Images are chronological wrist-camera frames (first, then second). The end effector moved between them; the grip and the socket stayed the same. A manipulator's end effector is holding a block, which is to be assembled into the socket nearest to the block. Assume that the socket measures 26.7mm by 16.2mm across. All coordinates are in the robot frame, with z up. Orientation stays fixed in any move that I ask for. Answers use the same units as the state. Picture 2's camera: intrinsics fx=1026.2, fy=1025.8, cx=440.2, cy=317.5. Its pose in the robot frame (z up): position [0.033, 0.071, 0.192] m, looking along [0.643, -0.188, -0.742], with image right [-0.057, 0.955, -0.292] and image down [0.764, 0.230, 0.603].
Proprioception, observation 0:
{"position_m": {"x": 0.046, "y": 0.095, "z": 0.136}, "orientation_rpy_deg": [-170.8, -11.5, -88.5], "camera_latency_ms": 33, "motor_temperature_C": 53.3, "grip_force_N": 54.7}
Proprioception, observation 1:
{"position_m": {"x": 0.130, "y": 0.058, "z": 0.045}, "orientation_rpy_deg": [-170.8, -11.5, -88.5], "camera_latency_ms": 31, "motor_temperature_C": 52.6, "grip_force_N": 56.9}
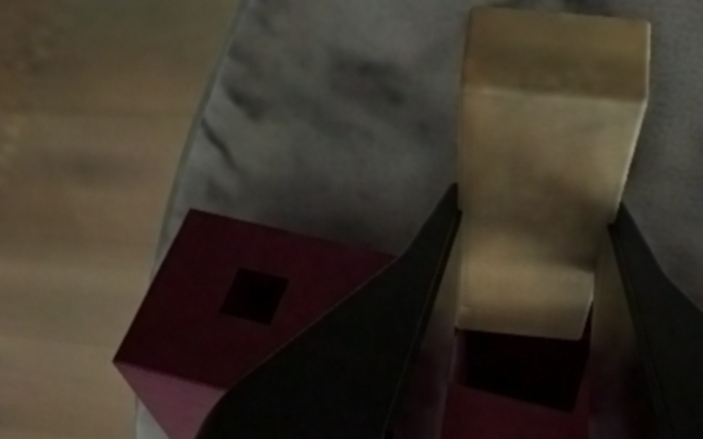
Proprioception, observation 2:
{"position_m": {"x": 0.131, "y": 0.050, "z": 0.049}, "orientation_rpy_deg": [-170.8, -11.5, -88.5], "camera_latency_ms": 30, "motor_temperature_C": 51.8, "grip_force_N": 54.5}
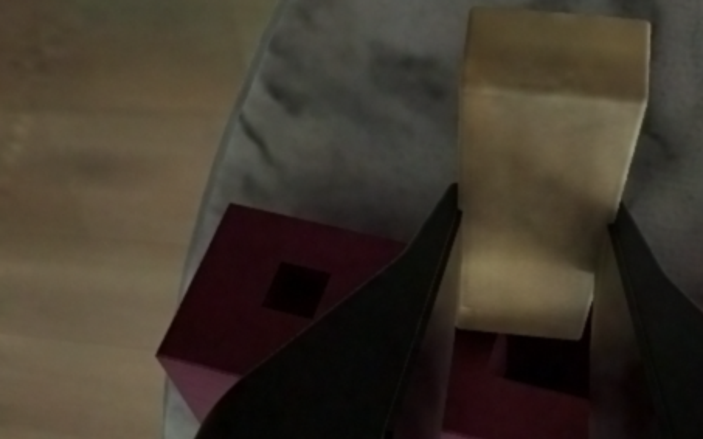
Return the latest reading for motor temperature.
51.8 C
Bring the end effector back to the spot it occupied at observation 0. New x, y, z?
{"x": 0.046, "y": 0.095, "z": 0.136}
